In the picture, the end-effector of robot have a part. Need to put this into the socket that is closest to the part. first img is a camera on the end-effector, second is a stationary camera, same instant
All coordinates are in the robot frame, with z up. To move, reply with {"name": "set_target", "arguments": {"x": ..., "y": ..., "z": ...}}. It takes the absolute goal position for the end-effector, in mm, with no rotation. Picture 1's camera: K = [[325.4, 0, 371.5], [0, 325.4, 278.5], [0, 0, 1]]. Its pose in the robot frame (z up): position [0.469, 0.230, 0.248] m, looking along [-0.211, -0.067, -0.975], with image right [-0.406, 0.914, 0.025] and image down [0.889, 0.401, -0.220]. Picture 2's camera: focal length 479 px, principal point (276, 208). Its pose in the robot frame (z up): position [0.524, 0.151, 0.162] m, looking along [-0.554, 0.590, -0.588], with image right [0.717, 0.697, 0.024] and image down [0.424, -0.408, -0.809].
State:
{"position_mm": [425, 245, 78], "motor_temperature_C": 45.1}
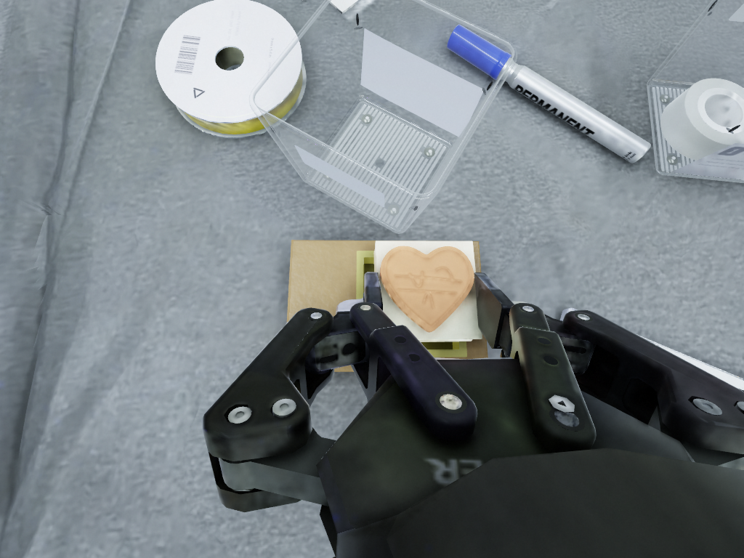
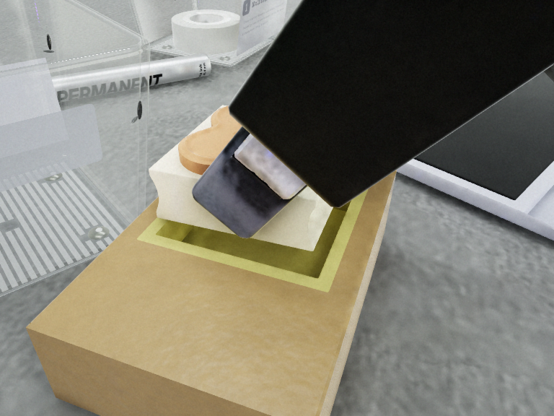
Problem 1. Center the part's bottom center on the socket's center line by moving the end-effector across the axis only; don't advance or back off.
{"name": "set_target", "arguments": {"x": 430, "y": 241, "z": 78}}
